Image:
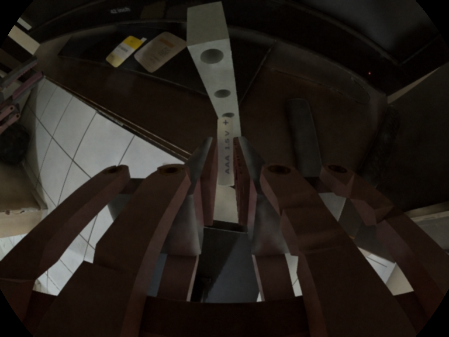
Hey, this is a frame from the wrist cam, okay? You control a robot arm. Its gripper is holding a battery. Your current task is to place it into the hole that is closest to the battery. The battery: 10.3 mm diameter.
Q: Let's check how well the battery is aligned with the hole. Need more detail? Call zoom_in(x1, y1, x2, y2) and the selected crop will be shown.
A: zoom_in(170, 80, 280, 190)
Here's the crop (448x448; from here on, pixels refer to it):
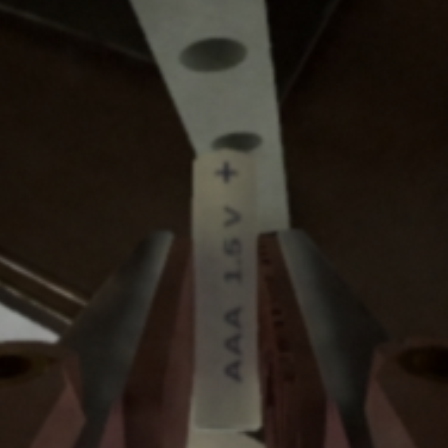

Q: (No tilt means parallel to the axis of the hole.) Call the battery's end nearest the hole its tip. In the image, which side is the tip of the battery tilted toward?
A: Right

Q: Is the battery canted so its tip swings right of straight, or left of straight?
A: Right

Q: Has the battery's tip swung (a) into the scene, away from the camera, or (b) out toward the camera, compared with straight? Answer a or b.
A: a

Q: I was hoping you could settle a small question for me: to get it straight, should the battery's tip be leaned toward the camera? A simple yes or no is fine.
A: Yes
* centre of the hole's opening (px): (213, 55)
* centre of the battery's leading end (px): (225, 154)
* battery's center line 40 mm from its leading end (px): (226, 402)
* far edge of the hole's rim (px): (215, 71)
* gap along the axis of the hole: 20 mm
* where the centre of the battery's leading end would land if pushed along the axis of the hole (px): (212, 48)
